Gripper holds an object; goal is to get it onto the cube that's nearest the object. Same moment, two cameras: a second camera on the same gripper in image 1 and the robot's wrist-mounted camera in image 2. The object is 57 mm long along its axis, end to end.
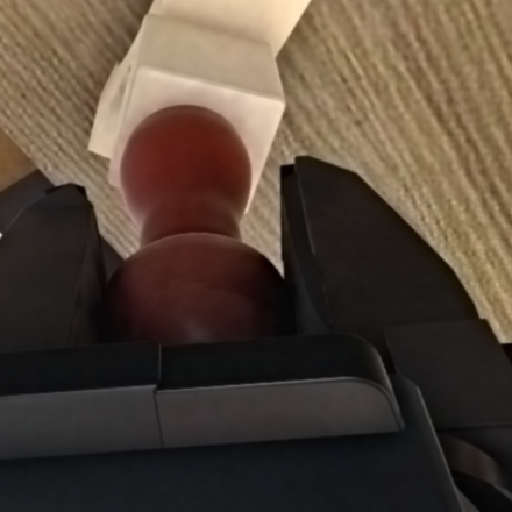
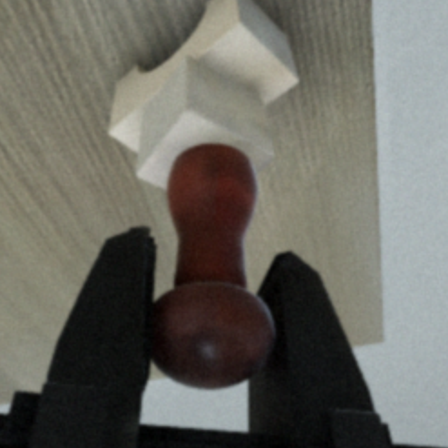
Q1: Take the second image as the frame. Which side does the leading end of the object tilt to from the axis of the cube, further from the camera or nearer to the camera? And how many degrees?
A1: Nearer, 2°
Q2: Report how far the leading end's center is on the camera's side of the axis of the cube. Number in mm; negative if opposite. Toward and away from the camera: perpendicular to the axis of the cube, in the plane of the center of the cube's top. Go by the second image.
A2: 0.1
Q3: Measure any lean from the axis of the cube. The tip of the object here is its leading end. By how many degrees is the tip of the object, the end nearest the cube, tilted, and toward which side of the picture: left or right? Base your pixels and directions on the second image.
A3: 4° to the right
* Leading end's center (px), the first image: (184, 157)
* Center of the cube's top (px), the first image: (195, 146)
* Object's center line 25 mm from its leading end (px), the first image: (189, 232)
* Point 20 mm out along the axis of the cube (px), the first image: (195, 207)
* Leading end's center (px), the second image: (212, 172)
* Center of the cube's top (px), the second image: (204, 167)
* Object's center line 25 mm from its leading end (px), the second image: (211, 246)
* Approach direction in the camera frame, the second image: [-0.06, -0.65, 0.75]
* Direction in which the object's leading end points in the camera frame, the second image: [0.01, -0.68, 0.74]
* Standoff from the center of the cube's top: 2.3 mm
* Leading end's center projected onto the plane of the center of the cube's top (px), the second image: (212, 166)
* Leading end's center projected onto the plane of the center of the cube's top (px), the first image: (184, 151)
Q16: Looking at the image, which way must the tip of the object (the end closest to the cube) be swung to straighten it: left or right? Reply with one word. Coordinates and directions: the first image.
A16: right
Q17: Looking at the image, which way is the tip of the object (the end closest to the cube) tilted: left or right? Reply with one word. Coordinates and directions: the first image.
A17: left
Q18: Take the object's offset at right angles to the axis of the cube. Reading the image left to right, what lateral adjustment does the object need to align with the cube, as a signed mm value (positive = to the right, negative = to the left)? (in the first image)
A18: +2.1 mm
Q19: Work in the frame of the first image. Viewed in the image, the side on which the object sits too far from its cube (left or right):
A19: Left
